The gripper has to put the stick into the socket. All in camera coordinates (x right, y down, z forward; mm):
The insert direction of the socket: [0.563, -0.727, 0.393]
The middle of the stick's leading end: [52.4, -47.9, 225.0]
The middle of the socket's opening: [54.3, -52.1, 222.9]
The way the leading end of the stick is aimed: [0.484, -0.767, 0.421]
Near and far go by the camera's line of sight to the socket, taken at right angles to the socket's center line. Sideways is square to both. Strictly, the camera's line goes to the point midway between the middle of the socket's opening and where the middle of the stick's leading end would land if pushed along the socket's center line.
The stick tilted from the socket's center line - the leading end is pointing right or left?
Left

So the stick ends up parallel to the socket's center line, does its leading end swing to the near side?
Yes

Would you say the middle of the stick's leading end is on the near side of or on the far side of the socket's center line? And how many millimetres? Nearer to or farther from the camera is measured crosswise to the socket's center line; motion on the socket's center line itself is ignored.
3.7 mm to the far side
